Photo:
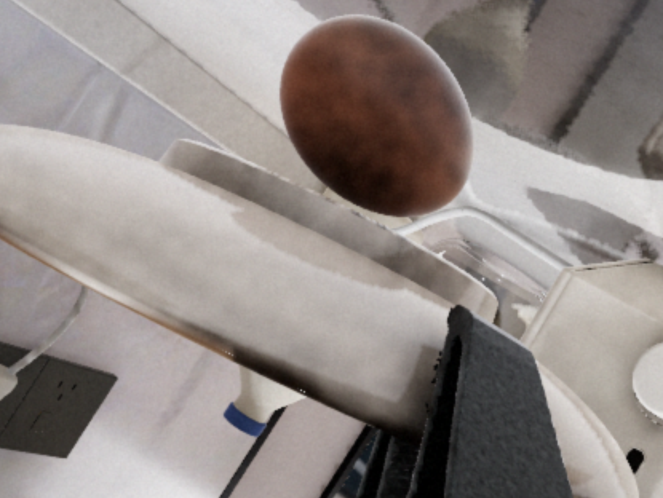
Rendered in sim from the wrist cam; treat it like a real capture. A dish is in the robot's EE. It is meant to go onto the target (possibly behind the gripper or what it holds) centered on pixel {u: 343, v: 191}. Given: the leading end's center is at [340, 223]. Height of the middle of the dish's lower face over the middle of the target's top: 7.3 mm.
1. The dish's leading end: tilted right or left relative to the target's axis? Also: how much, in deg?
6 degrees left
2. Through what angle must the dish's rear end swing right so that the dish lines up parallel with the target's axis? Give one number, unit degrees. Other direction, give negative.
-6
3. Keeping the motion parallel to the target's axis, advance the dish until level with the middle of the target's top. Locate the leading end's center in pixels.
[356, 198]
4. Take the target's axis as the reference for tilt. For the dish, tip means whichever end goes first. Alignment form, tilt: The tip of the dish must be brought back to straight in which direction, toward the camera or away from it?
The tip must be brought back 3° toward the camera.
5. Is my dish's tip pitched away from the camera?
Yes.
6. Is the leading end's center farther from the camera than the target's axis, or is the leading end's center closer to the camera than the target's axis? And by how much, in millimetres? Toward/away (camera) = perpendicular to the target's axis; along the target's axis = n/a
Unclear from this view: somewhere between 15 mm closer and 10 mm farther. I'd look again from closer, or from another side.
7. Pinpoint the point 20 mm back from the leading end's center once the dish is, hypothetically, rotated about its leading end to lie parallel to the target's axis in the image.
[296, 292]
